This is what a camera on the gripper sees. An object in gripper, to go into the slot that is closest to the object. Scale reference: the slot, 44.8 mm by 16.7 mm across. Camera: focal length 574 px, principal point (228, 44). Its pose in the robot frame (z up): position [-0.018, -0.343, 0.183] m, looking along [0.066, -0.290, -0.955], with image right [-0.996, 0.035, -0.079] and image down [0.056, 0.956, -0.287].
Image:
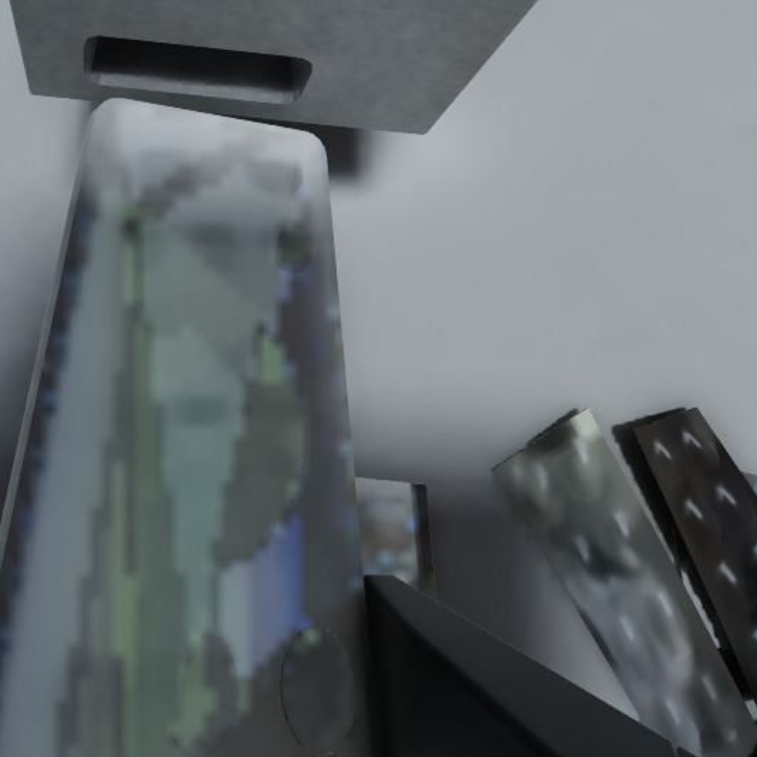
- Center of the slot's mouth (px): (196, 71)
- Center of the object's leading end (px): (207, 128)
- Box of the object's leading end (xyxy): [95, 89, 320, 162]
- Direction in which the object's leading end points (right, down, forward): [0.03, -0.77, 0.64]
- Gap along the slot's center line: 11.9 mm
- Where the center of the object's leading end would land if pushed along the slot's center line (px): (210, 77)
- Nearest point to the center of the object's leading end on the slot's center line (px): (192, 123)
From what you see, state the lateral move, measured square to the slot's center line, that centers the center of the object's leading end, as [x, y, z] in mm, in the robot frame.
[2.4, -0.8, 1.8]
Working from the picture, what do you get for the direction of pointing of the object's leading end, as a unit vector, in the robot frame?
[-0.03, -0.92, -0.39]
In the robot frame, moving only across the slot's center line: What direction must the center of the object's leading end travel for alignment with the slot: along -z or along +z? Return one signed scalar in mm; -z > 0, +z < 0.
-1.8
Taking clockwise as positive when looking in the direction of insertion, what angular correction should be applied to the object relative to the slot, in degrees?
-8°
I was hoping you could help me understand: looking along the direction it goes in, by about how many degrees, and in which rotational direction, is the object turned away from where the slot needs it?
8° clockwise
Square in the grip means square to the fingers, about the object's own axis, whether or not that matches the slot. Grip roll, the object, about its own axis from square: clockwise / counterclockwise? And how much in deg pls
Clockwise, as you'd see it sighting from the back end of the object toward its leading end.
8 degrees clockwise
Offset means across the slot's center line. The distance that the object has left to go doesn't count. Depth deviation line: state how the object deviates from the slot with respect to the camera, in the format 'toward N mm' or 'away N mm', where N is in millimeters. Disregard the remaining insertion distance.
away 1.5 mm
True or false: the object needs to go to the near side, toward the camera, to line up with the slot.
True
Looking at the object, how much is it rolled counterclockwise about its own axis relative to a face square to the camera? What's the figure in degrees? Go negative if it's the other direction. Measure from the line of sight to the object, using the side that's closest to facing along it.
-12
